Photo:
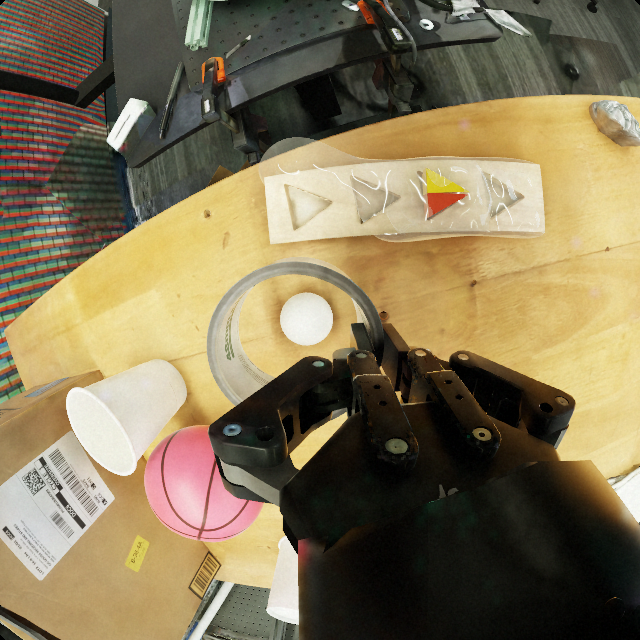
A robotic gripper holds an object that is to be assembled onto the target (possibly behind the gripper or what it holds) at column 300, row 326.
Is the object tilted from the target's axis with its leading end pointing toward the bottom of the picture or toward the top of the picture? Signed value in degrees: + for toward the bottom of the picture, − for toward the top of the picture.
1

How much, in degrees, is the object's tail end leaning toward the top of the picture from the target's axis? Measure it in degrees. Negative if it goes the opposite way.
1

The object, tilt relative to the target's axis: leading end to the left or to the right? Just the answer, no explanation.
Left

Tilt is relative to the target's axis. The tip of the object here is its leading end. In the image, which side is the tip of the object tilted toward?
Left

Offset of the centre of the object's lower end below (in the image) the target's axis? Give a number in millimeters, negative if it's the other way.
-4

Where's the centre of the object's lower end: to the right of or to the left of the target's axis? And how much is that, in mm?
Right, 1 mm

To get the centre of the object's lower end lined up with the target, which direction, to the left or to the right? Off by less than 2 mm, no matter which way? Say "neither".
neither
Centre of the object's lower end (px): [296, 325]
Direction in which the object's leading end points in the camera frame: [-0.02, -0.24, 0.97]
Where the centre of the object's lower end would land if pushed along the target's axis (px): [301, 320]
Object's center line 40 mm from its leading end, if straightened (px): [277, 347]
